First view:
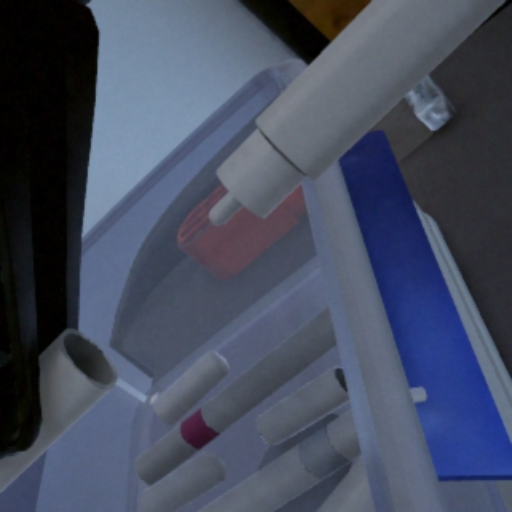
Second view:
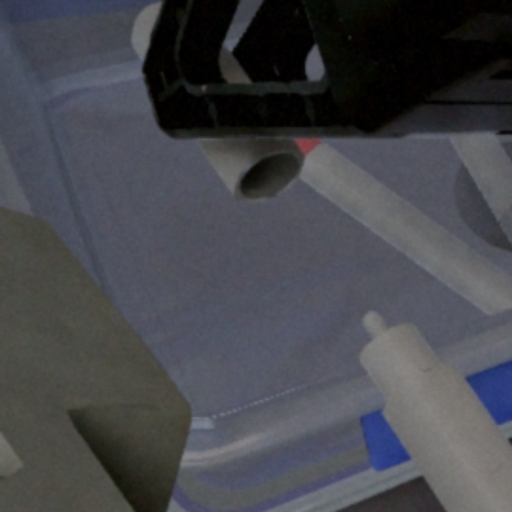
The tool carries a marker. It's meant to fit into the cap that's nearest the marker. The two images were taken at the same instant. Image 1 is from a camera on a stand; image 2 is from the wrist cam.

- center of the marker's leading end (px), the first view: (211, 222)
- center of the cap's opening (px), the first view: (88, 358)
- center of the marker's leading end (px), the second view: (367, 313)
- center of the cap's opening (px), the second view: (269, 176)
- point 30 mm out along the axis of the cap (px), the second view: (363, 310)
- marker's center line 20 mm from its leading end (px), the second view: (433, 411)
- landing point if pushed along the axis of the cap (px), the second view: (266, 169)
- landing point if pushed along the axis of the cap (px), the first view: (78, 353)
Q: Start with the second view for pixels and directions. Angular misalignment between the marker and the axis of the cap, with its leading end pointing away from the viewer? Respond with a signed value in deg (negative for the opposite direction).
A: 1
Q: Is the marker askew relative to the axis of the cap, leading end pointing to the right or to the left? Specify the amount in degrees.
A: 1 deg right
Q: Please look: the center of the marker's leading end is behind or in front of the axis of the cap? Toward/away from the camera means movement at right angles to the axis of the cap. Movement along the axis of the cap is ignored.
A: in front
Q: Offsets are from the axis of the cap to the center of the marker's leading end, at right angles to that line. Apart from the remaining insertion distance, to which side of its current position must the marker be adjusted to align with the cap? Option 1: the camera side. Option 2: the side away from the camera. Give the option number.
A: 2
